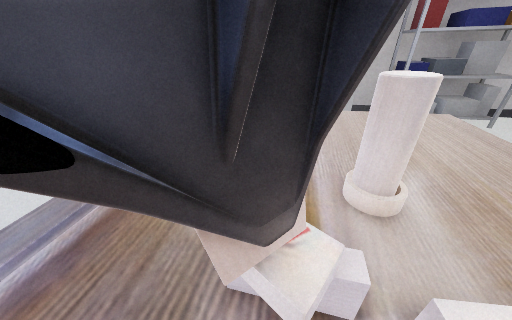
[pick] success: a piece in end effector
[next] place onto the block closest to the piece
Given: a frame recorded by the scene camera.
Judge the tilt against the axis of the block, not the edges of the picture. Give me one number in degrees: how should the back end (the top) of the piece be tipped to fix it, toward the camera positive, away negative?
-3°

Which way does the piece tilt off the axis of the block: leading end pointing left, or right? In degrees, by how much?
9 degrees right

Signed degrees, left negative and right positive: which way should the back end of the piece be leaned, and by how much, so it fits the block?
+9°

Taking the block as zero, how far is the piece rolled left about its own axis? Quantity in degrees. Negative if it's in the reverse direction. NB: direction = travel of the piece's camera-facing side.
+12

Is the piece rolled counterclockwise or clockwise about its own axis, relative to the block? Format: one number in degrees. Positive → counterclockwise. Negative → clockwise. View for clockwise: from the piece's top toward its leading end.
-12

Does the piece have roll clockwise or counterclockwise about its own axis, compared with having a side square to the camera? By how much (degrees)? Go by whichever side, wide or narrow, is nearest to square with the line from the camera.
17 degrees counterclockwise

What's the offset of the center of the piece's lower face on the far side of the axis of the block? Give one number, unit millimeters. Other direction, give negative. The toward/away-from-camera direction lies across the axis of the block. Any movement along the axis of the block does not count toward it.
-7.9

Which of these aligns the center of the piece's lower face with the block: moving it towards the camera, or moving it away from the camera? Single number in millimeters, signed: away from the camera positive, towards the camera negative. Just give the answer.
+7.9

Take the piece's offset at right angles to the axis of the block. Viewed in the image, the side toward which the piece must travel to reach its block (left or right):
Right

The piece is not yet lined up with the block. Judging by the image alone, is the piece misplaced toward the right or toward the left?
Toward the left

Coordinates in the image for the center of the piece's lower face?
(244, 224)

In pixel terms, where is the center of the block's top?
(258, 223)

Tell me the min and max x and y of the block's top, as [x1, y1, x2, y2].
[187, 178, 349, 316]

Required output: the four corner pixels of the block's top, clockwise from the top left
(187, 206), (236, 178), (349, 245), (304, 316)

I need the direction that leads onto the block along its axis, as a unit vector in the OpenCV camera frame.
[0.02, 0.87, 0.50]

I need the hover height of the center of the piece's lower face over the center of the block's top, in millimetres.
8.5

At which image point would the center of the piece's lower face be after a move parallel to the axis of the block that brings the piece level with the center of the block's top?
(245, 241)
